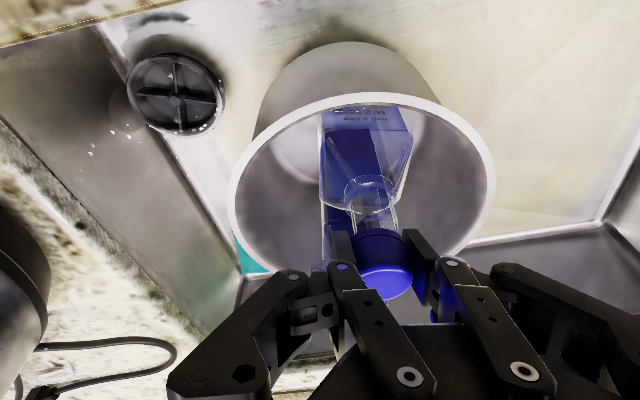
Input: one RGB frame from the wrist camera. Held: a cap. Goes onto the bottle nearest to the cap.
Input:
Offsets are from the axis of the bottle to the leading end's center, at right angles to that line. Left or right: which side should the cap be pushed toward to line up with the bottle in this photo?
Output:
right
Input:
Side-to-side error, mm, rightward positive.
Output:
-3.1 mm
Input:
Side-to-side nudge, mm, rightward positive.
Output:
3.1 mm
